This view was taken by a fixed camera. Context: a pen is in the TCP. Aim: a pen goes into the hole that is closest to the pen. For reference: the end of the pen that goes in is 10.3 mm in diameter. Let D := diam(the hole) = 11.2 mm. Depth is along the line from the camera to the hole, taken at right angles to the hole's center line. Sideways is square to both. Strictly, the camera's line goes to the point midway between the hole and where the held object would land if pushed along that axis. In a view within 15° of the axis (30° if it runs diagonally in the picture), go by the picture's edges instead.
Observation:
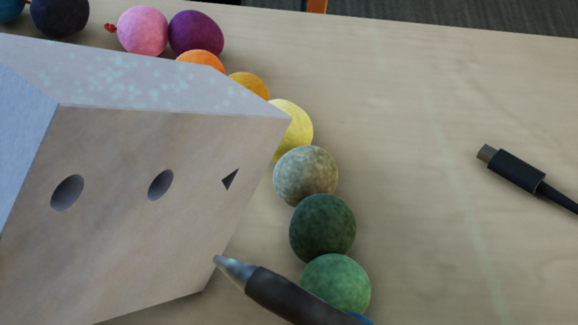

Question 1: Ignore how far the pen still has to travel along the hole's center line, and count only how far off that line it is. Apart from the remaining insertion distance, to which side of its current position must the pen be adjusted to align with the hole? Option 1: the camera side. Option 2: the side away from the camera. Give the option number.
2
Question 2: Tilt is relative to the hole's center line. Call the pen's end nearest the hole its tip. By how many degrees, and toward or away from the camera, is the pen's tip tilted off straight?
3 degrees, toward the camera.
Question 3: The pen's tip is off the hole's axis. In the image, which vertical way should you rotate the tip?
Up
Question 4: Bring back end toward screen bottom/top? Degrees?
Toward screen bottom, 6°
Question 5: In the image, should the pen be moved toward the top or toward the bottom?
Top
